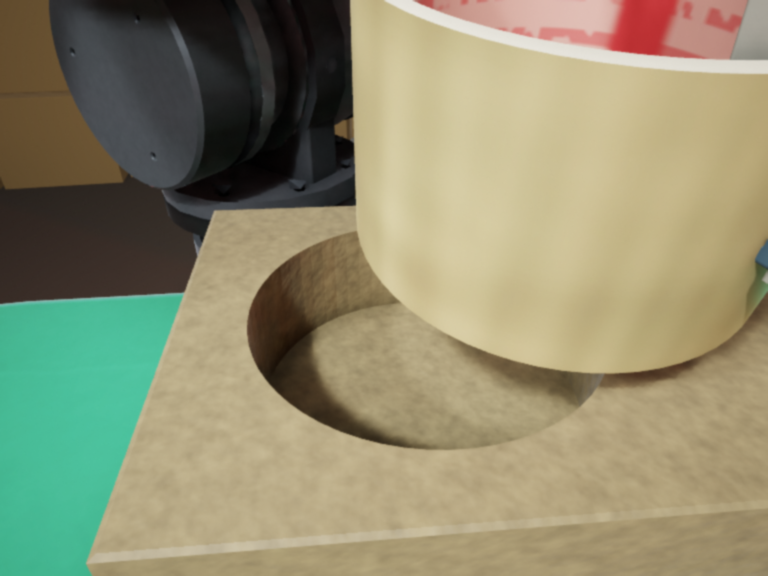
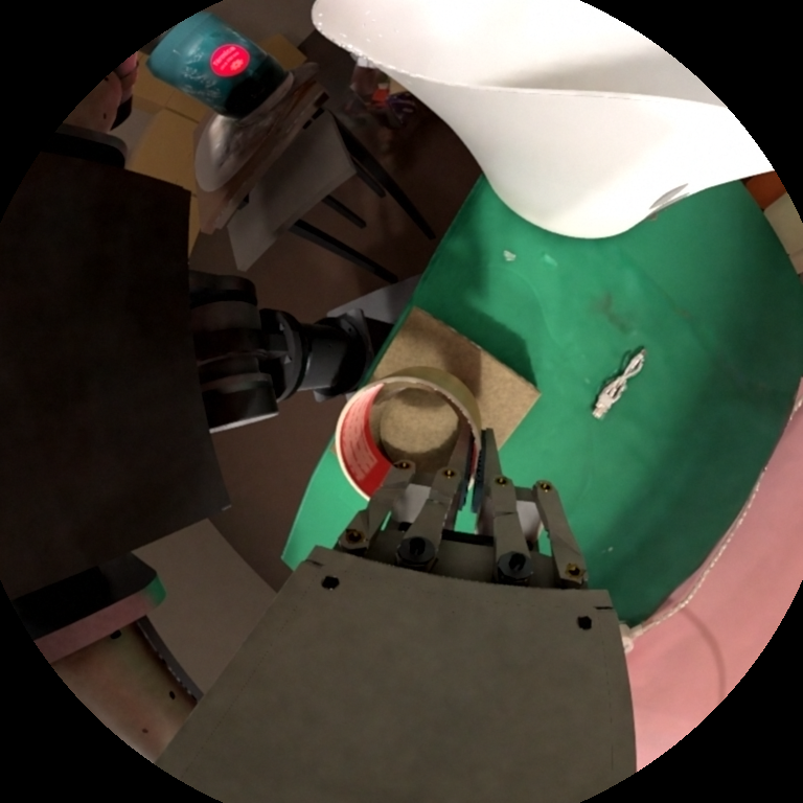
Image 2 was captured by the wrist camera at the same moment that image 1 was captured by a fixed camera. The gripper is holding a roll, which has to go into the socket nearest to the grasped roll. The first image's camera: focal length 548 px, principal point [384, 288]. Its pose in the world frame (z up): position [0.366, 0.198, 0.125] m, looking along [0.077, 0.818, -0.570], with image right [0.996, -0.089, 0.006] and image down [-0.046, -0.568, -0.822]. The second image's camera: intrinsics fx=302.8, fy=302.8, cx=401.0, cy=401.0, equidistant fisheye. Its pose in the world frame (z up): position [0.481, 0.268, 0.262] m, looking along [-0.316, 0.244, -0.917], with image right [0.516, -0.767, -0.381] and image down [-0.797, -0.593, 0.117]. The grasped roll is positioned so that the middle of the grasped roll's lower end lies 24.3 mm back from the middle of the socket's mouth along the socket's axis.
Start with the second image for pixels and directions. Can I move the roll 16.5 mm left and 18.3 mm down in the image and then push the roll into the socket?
No. Tilt the roll's tail end 8° left and 6° up in the image, pivoting on its leading end. Then make that move, and push it straight in.
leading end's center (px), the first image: [547, 219]
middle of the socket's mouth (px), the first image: [425, 307]
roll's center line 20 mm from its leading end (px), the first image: [571, 133]
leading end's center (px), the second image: [421, 425]
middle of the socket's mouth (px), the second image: [411, 440]
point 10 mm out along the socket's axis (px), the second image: [406, 443]
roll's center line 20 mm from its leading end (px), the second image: [415, 434]
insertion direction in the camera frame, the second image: [0.38, -0.12, 0.92]
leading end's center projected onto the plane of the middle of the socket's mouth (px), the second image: [432, 419]
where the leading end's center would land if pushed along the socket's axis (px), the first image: [529, 311]
